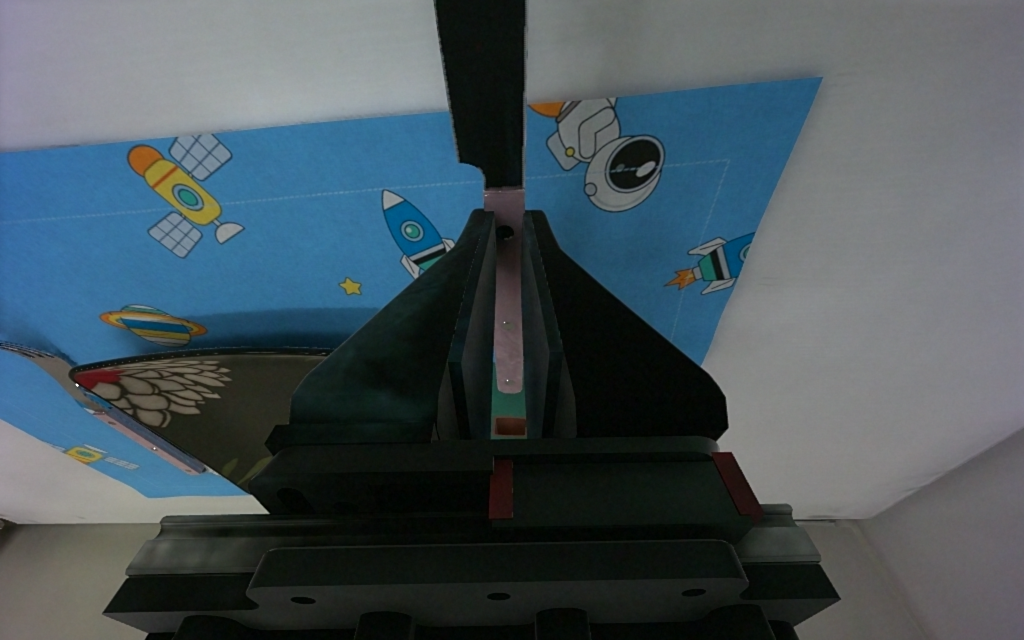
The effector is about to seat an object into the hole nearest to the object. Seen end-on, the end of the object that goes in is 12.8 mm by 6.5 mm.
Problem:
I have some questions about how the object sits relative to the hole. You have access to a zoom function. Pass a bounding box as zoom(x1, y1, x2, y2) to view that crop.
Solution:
zoom(450, 320, 610, 480)
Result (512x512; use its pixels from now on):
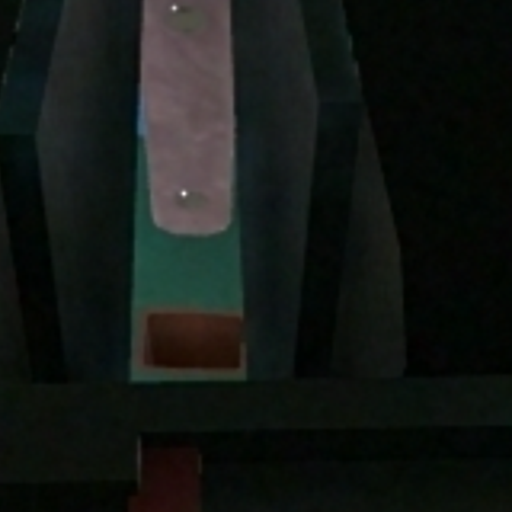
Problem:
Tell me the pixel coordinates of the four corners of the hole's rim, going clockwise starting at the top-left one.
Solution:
(147, 311), (242, 315), (240, 370), (142, 367)
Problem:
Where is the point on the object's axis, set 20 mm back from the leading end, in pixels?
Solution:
(190, 155)
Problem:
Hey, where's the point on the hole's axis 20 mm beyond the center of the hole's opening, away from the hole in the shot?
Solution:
(190, 277)
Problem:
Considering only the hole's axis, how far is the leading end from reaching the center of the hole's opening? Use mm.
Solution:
29.1 mm
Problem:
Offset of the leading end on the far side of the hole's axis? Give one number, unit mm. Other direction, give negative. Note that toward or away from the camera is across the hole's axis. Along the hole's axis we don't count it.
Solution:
5.2
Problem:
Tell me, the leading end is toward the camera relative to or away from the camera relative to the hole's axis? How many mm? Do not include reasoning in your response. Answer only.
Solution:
away, 5.2 mm
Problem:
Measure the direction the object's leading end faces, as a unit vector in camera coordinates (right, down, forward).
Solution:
[0.01, 0.63, 0.78]
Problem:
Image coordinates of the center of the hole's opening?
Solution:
(193, 340)
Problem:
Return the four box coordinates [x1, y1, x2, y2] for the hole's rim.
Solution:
[142, 311, 242, 370]
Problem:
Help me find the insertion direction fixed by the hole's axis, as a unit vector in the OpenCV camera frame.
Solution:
[0.02, 0.73, 0.68]
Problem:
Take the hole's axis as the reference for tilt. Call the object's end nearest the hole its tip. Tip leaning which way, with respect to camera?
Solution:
Away from the camera.
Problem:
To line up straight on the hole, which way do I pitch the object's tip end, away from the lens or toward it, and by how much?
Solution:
Toward the lens, 8°
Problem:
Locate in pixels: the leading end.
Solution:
(193, 219)
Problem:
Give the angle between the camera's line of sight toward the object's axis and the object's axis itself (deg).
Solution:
28 degrees
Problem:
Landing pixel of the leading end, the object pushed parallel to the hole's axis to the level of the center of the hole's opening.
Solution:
(197, 314)
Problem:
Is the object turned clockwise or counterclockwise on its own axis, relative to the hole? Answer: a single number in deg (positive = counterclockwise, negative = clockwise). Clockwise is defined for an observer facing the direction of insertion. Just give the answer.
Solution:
1
